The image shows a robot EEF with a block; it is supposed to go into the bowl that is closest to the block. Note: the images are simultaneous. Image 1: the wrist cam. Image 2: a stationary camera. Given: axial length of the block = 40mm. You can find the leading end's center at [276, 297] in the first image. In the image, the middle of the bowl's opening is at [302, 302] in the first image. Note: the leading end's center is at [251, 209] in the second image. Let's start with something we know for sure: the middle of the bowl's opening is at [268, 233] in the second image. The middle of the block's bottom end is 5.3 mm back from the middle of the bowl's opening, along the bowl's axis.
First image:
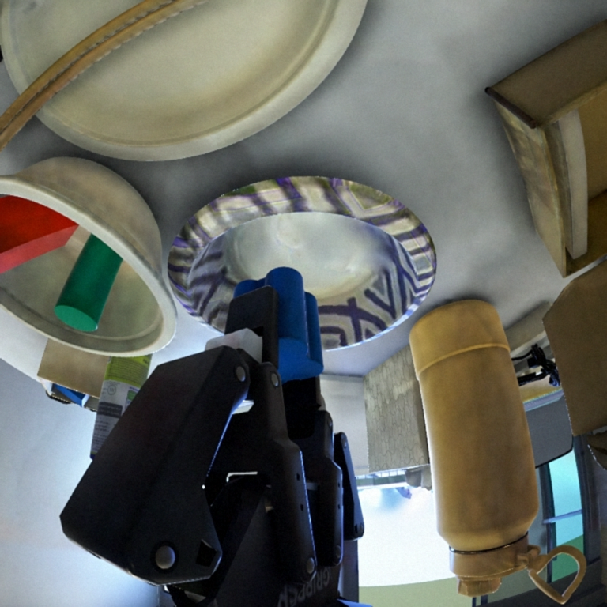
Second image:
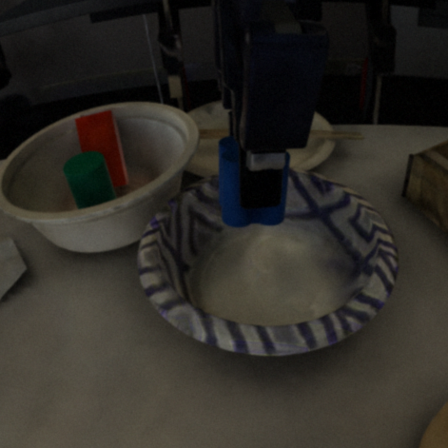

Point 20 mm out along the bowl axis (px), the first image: [302, 334]
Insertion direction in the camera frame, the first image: [-0.02, -0.83, 0.55]
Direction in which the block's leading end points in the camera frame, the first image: [-0.05, -0.75, 0.66]
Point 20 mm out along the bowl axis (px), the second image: [268, 206]
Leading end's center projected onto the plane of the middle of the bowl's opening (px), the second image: [251, 216]
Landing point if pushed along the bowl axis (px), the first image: [276, 289]
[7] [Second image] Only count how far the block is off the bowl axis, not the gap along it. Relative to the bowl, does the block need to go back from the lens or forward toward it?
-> Forward toward the lens, 15.7 mm.
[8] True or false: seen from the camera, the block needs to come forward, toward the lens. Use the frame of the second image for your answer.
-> True
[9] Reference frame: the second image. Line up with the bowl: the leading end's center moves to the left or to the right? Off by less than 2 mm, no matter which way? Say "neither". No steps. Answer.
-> Right
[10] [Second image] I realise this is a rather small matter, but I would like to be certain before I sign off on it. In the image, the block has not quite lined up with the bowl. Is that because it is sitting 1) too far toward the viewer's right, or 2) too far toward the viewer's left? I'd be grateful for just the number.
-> 2
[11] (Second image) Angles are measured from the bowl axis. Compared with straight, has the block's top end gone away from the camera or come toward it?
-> Away
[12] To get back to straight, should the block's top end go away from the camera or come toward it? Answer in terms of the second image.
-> Toward
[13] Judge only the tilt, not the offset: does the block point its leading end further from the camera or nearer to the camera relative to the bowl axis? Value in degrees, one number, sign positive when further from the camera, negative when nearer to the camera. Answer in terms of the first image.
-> 8
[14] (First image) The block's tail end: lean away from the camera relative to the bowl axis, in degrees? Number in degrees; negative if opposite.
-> -8
